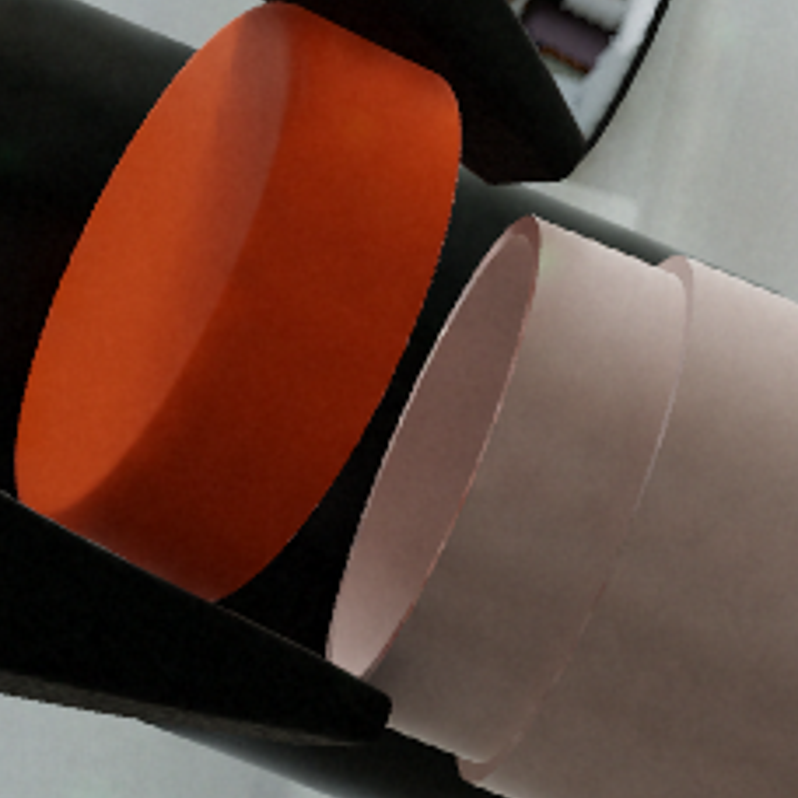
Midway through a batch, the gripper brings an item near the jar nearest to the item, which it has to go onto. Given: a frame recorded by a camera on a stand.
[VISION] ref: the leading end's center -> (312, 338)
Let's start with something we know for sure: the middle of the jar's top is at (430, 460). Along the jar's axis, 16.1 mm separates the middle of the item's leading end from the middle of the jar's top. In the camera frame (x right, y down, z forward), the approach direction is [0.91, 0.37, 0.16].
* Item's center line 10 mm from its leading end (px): (221, 294)
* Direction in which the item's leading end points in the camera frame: [0.86, 0.40, 0.30]
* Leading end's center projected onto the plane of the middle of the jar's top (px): (468, 402)
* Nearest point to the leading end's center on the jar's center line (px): (276, 396)
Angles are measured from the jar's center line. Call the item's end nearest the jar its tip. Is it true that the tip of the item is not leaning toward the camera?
Yes
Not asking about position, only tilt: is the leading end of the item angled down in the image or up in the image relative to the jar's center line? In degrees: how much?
3° down
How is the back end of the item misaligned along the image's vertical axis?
Tilted up
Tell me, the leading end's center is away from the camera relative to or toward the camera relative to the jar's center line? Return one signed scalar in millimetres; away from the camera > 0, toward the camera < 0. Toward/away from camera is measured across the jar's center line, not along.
-7
